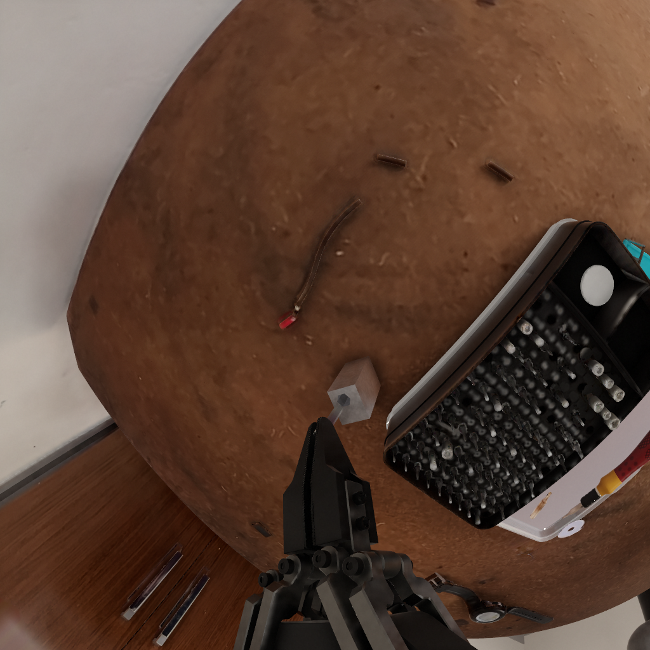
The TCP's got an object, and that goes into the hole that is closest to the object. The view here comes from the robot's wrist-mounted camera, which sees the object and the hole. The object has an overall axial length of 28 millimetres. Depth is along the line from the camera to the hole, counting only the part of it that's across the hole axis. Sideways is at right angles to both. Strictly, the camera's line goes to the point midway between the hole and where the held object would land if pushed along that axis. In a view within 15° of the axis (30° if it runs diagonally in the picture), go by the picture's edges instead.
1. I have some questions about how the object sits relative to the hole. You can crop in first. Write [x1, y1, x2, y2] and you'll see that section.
[290, 360, 390, 460]
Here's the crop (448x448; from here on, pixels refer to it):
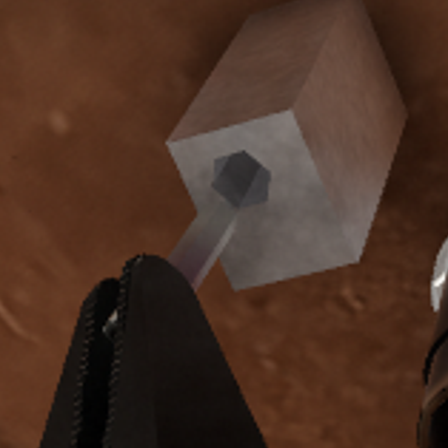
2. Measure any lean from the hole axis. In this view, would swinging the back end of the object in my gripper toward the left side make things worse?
Yes
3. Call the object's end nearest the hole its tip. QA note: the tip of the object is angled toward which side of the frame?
Right
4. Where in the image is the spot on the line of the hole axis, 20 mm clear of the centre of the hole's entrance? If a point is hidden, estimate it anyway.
[194, 267]
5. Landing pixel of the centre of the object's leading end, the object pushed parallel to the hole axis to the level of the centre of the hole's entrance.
[225, 205]
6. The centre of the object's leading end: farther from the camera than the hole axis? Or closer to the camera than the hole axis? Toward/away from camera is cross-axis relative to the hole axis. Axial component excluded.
Farther
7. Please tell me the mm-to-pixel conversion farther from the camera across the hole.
7.4
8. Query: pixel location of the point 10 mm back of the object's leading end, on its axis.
[191, 259]
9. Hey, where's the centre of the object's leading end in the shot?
[219, 217]
